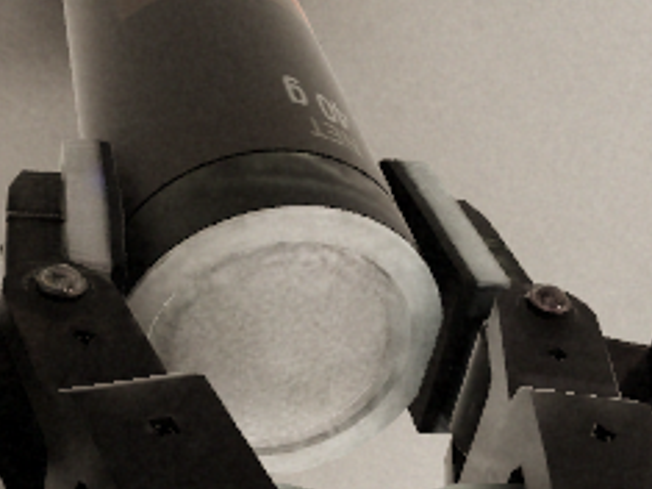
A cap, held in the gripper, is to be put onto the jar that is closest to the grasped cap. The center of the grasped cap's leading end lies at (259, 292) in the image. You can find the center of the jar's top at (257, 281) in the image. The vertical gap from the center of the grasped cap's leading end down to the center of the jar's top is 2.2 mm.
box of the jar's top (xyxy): [100, 149, 408, 394]
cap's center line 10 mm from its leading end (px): (274, 341)
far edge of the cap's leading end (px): (290, 404)
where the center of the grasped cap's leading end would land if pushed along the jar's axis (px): (256, 281)
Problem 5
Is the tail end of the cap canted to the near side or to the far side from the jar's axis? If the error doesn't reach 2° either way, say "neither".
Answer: near side
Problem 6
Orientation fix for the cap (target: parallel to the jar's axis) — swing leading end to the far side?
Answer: no
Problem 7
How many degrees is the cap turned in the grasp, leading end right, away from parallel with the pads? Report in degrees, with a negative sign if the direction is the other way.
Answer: -1.3
